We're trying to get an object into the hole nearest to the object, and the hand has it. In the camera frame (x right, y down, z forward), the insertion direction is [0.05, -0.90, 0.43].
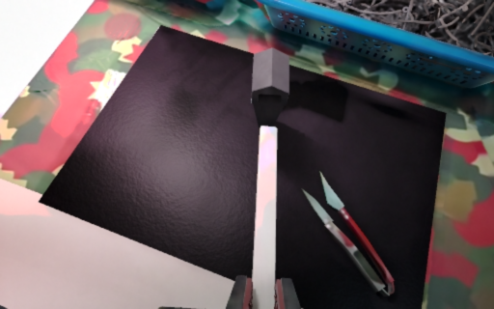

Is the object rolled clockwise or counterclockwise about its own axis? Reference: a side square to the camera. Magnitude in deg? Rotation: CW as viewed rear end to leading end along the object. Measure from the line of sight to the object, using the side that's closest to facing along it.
6° clockwise
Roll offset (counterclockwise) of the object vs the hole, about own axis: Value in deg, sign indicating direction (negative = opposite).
-2
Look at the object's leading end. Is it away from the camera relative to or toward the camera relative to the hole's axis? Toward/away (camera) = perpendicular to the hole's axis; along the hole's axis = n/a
Away
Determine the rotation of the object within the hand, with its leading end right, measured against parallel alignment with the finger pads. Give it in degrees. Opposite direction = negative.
0
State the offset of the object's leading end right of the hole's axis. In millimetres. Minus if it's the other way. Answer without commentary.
-0.3
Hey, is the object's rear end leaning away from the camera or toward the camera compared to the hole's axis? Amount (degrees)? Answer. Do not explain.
9° toward
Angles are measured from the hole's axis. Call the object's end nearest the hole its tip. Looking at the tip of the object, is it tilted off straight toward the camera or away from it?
Away
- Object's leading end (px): (268, 128)
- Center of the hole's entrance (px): (269, 98)
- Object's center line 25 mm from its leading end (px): (267, 157)
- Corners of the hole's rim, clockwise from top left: (258, 93), (282, 95), (280, 103), (257, 101)
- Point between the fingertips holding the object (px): (263, 295)
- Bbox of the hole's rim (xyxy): [257, 93, 282, 103]
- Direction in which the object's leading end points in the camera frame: [0.06, -0.82, 0.57]
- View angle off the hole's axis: 55°
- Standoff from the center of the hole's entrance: 21.1 mm
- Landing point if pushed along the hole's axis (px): (269, 102)
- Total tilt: 9°
